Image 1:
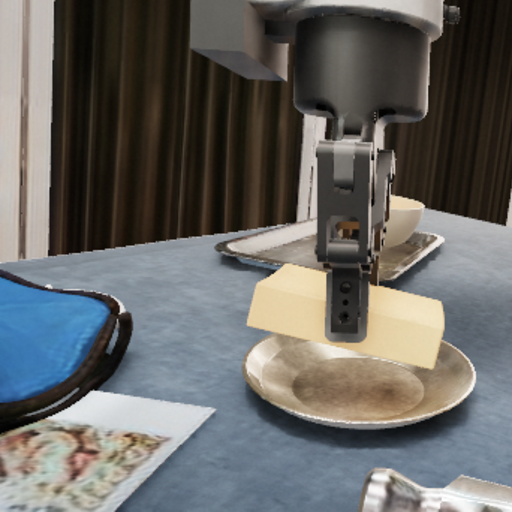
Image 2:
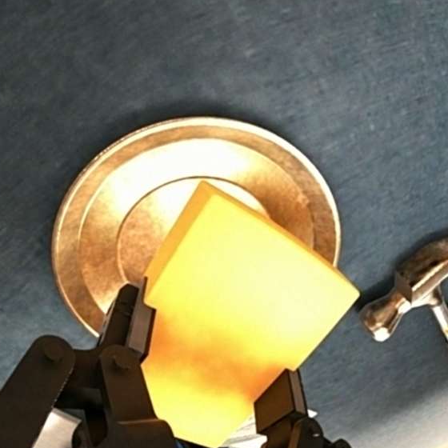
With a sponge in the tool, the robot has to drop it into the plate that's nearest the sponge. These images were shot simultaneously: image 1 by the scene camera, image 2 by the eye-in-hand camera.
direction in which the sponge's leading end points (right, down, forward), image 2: [-0.13, -0.49, 0.86]
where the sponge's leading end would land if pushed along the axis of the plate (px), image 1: [345, 365]
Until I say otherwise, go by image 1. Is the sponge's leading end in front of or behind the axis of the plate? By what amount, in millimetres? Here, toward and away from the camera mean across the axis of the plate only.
in front, 6 mm
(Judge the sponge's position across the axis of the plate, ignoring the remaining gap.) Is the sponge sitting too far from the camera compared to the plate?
No
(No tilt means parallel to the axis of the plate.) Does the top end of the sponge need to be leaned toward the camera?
Yes
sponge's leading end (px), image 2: [208, 323]
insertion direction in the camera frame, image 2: [-0.14, -0.63, 0.76]
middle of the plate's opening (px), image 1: [364, 362]
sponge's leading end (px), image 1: [349, 330]
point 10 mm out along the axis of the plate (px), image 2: [204, 284]
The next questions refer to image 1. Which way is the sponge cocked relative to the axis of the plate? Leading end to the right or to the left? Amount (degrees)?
left, 8 degrees
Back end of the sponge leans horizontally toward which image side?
Right
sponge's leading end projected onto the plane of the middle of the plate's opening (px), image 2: [203, 292]
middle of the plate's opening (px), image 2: [202, 271]
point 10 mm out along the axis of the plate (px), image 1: [365, 346]
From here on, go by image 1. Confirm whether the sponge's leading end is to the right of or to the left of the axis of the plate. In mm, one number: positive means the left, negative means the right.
10
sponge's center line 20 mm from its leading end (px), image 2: [214, 351]
